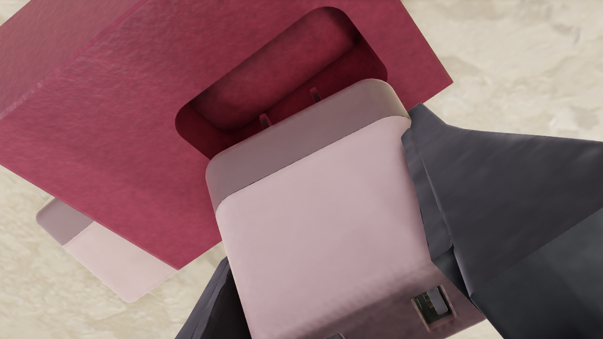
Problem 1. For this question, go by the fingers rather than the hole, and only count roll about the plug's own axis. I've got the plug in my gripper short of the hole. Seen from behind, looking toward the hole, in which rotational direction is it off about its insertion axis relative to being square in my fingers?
Clockwise
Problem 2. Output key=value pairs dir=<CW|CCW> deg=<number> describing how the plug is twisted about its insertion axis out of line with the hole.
dir=CW deg=10.7
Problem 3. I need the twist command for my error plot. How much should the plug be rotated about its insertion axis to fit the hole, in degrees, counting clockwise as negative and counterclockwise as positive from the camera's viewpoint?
10.7°
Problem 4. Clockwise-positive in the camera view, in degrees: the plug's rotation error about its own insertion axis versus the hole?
10.7°
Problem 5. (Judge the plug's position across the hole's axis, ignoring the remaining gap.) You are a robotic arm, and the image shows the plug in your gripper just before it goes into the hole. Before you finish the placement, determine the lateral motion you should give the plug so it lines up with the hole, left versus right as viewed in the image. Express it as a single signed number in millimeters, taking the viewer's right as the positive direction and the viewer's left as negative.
-1 mm
